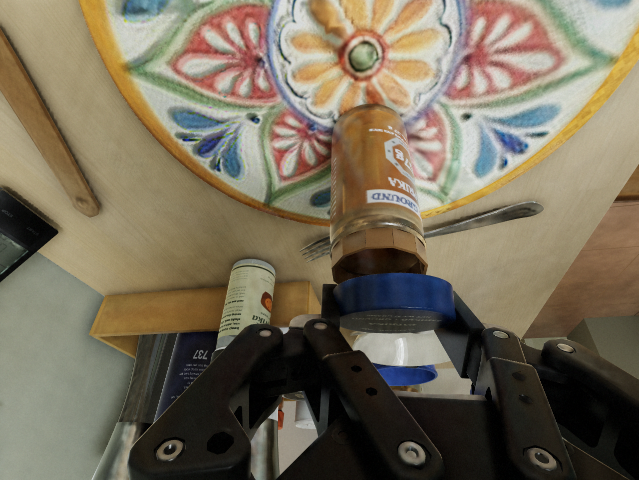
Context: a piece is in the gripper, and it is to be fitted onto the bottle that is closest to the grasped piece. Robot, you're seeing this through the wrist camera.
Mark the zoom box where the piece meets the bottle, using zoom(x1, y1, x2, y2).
zoom(290, 180, 490, 380)
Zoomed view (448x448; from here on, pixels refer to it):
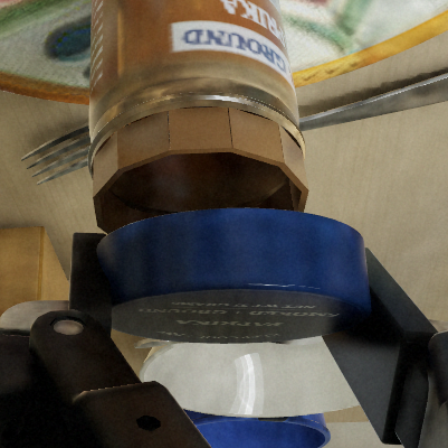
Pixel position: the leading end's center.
(226, 250)
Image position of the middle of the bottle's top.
(198, 210)
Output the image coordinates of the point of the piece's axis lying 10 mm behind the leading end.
(229, 301)
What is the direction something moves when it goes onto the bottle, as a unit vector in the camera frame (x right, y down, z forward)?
[0.03, -0.81, 0.58]
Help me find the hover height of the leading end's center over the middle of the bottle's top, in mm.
11.6 mm
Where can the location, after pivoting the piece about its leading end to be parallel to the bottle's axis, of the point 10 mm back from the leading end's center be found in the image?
(231, 298)
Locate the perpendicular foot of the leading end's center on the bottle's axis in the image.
(202, 261)
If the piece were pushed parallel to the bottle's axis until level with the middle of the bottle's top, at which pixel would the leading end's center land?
(221, 199)
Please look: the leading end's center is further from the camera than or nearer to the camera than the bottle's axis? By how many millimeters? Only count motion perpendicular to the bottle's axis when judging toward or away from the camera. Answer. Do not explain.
nearer, 3.8 mm
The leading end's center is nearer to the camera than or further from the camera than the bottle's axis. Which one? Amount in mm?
nearer, 3.8 mm
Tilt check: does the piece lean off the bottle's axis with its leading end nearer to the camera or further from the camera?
nearer
